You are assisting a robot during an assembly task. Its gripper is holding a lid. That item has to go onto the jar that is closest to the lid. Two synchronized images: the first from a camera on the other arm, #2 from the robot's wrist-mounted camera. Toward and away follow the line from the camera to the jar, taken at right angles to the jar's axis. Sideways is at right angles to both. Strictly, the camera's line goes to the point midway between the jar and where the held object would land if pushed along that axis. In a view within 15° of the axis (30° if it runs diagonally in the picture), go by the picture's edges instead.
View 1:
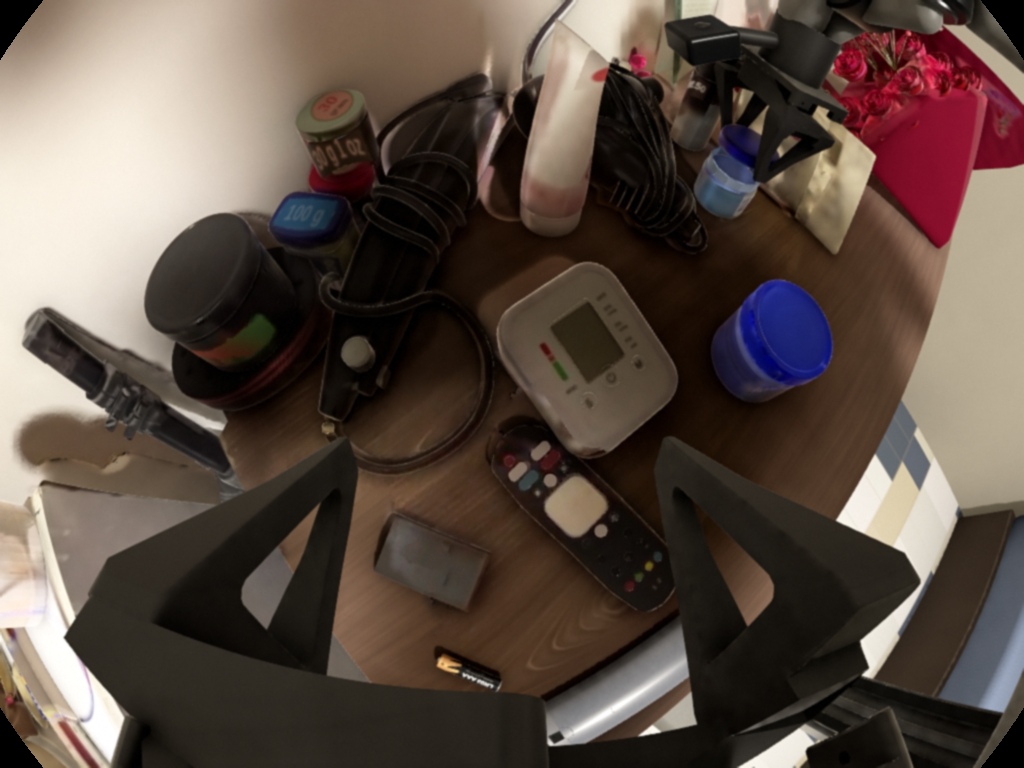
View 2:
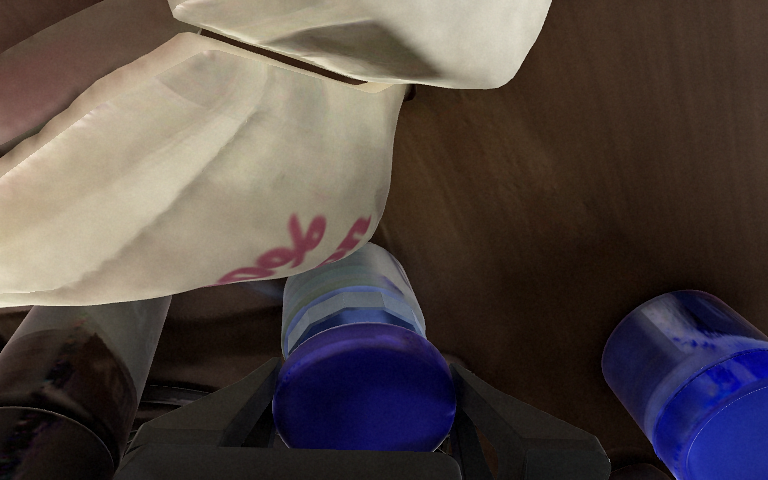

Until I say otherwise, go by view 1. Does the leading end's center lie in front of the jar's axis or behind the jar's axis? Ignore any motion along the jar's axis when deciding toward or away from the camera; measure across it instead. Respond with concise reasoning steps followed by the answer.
View 1: leading end at [747, 153], jar at [737, 164]
View 2: leading end at [366, 388], jar at [359, 365]
Let g be the gap along the axis, d the offset away from view 1's camera, and s the offset to the right in view 1
s ≈ 2.7 mm
In view 1 it looks 15.0 mm out along the axis: 0.84 g + 0.54 d = 15.0
In view 2 it looks 7.9 mm out along the axis: 0.65 g - 0.63 d - 0.43 s = 7.9
Solving: g = 16.3 mm, d = 2.4 mm
Answer: behind
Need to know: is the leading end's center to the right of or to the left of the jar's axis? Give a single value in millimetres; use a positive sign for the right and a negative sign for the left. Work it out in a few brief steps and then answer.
Leading end at [747, 153], jar at [737, 164]
Gap along the axis ≈ 16.3 mm
Pushed straight on, it lands at [740, 165]
Its miss has a component of 2.9 px to the right
Scale that way ≈ 1.08 px/mm
Offset = 2.9 / 1.08 = 2.7 mm
Answer: 2.7
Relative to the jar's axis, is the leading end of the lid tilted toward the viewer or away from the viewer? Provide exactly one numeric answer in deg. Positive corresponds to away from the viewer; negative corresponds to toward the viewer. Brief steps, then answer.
Leading end at [747, 153]
10 mm back along its center line: [751, 144]
If it were straight, that would be at [751, 145]
The difference has a component of 0.5 px away from the viewer
At about 0.5 px/mm, that's 0.5 / 0.5 = 1.0 mm
Its rear end leans asin(1.0 / 10) = 6° that way, so its leading end points toward the viewer
Answer: -6
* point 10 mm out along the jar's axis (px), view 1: [741, 157]
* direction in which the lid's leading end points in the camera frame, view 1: [-0.01, 0.42, 0.91]
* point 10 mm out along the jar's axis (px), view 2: [362, 384]
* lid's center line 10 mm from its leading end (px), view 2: [366, 409]
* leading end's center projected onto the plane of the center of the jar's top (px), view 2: [360, 358]
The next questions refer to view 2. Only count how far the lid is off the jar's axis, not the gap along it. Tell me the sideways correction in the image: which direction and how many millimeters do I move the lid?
Left, 0.8 mm
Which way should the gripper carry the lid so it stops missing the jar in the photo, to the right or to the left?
It should carry it to the left.
